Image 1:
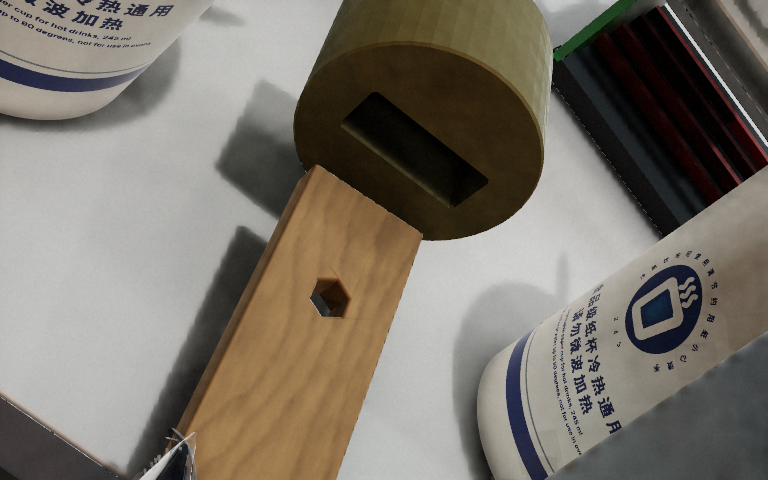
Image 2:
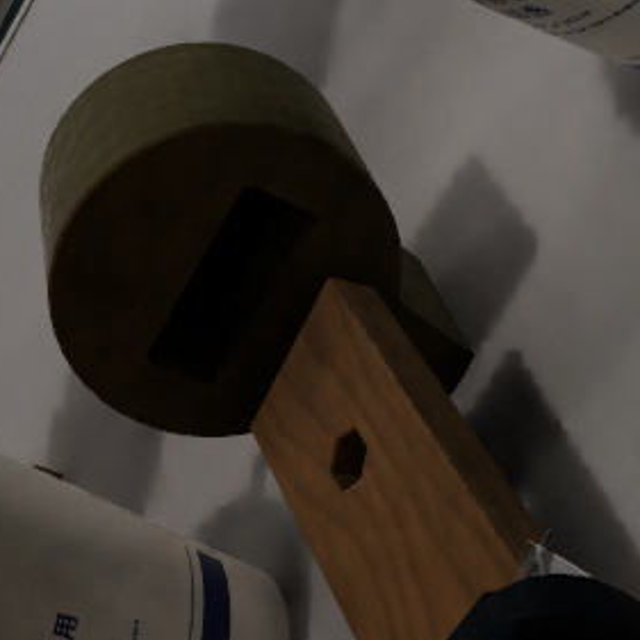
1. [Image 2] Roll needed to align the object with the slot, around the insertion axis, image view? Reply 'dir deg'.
cw 4.5
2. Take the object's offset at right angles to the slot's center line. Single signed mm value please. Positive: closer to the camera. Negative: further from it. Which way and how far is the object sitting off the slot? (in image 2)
-10
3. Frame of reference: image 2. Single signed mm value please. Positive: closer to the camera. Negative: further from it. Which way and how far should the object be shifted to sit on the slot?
10
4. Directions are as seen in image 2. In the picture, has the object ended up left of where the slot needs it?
No
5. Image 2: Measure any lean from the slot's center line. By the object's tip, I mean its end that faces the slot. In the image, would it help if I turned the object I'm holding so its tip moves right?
Yes
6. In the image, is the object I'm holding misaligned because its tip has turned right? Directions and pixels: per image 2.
No
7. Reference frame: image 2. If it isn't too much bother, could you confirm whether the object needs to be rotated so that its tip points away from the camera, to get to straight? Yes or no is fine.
Yes
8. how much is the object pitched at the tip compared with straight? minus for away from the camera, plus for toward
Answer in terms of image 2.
+7.3°
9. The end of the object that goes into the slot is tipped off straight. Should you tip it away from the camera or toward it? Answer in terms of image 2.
away
